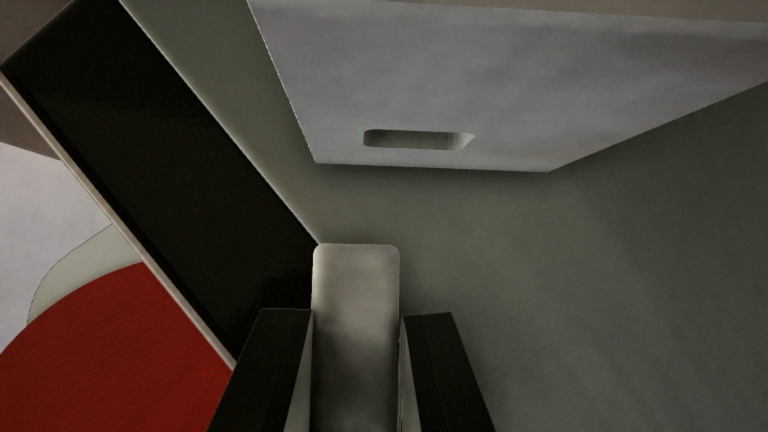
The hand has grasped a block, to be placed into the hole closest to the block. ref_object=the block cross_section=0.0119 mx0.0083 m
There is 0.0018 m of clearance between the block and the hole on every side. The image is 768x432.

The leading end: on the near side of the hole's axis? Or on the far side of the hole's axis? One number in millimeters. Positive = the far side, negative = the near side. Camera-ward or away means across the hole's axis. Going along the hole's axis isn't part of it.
0
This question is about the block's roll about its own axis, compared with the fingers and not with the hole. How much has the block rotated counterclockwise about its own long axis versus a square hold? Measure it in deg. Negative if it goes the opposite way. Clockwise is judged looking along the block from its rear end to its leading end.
1
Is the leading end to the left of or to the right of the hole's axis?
Left
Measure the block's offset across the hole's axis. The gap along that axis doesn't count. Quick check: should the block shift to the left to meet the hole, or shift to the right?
It should shift to the right.
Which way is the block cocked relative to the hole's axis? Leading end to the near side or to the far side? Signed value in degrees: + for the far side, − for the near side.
5
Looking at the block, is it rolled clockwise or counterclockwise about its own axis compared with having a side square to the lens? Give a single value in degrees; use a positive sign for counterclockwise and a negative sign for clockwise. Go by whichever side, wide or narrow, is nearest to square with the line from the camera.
0
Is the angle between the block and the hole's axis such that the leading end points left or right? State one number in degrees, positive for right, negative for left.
-1
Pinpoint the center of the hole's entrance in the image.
(416, 140)
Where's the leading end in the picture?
(357, 246)
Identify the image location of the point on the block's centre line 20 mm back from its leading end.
(353, 390)
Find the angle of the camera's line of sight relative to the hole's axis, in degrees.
77 degrees
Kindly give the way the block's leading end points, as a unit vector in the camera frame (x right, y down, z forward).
[0.02, -0.99, 0.16]
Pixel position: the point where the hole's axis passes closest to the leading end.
(413, 247)
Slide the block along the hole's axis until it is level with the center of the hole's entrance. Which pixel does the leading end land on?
(360, 138)
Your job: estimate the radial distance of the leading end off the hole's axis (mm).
8 mm
